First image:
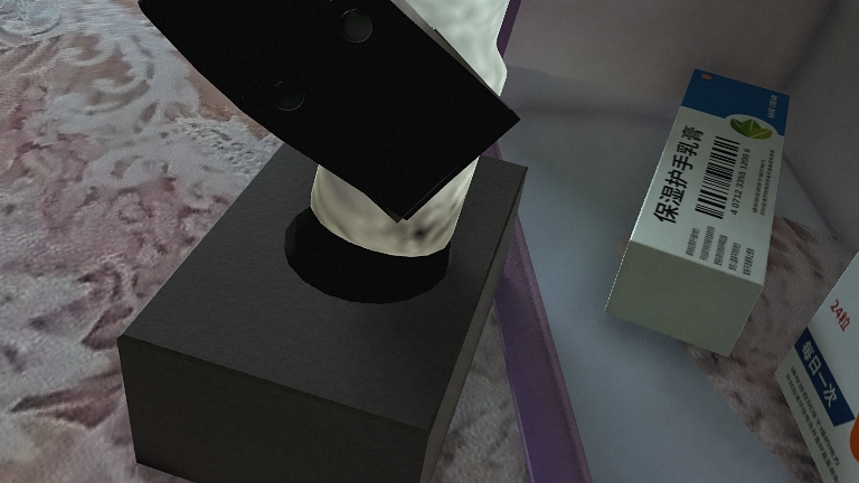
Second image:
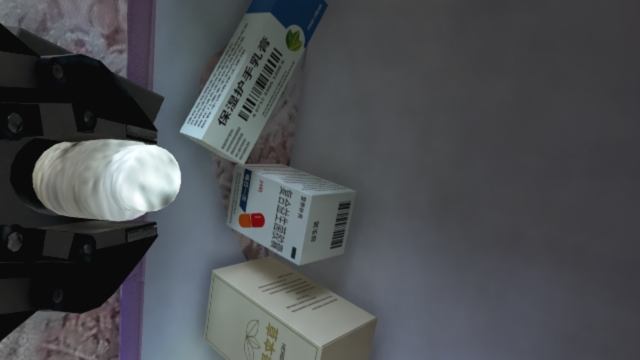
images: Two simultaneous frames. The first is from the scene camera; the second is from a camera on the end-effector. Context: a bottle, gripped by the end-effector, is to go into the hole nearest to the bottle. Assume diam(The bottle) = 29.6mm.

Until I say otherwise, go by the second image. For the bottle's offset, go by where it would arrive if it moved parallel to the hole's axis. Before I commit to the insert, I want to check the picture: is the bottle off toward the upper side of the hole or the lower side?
It's off toward the lower side in the picture.
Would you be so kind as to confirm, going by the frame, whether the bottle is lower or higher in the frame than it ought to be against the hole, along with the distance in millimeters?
Lower, 0.9 mm
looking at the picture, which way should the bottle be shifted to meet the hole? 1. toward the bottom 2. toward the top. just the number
2
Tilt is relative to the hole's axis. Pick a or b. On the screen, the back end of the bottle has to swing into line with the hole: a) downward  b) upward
a
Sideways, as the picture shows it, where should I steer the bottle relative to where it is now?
Further left
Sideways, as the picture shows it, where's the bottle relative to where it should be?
Too far right
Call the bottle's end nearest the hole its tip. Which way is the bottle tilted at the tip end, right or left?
Left
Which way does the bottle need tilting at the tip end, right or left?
Right
